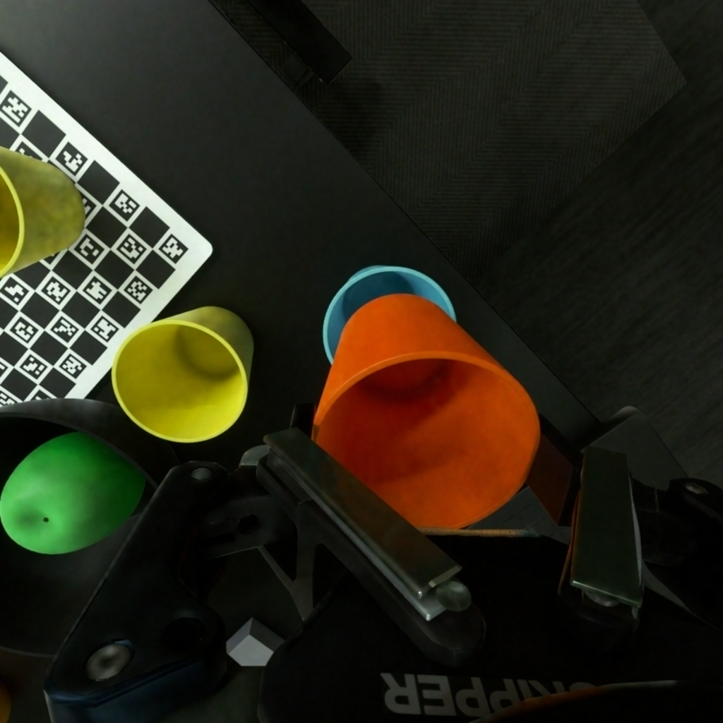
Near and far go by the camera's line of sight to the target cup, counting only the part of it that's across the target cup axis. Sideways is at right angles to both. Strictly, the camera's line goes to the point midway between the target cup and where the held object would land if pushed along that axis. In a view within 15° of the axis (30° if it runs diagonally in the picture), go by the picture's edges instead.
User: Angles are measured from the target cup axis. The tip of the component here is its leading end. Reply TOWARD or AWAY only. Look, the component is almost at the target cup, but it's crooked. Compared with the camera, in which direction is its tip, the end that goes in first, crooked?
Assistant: TOWARD
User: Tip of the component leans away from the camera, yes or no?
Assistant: No
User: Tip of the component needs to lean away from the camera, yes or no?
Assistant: Yes
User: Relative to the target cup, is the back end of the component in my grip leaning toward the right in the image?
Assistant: No
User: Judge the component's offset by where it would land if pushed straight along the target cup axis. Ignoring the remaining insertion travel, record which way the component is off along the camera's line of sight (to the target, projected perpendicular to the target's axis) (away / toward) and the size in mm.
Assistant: Toward, 4.7 mm
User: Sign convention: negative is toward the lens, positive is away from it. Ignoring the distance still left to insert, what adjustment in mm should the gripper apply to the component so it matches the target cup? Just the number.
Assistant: 4.7
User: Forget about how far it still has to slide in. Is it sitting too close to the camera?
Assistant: Yes
